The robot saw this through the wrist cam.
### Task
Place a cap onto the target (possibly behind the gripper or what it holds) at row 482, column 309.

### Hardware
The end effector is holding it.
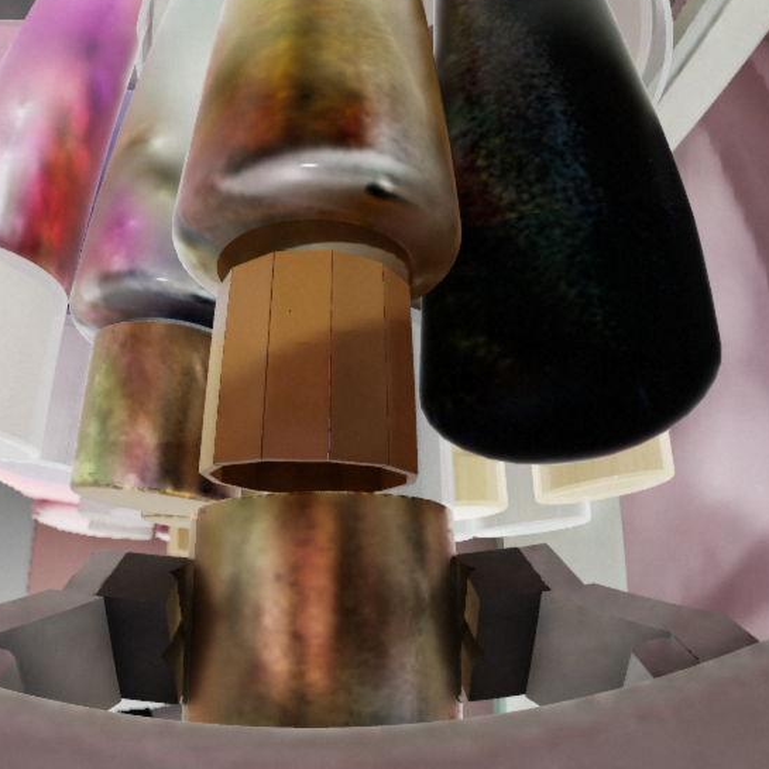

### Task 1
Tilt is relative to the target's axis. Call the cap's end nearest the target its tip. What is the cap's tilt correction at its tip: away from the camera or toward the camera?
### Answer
The tip needs 6° toward the camera.
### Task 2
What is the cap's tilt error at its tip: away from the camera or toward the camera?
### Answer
The tip is off by 6° away from the camera.
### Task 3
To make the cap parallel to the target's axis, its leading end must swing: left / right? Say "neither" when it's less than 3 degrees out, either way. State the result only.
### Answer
neither
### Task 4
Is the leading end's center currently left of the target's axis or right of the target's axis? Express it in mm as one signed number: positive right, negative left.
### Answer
2.0
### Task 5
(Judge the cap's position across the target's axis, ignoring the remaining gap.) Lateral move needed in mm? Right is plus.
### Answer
-2.0 mm
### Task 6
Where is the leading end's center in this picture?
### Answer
(322, 523)
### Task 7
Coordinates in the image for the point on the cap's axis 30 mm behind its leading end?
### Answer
(323, 714)
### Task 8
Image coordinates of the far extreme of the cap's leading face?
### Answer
(320, 544)
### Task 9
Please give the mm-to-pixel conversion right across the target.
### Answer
6.4
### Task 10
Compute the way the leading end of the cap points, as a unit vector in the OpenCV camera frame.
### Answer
[0.00, -0.78, 0.62]
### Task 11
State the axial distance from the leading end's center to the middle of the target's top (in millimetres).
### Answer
6.6 mm
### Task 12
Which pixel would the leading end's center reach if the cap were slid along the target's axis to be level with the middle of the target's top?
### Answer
(322, 482)
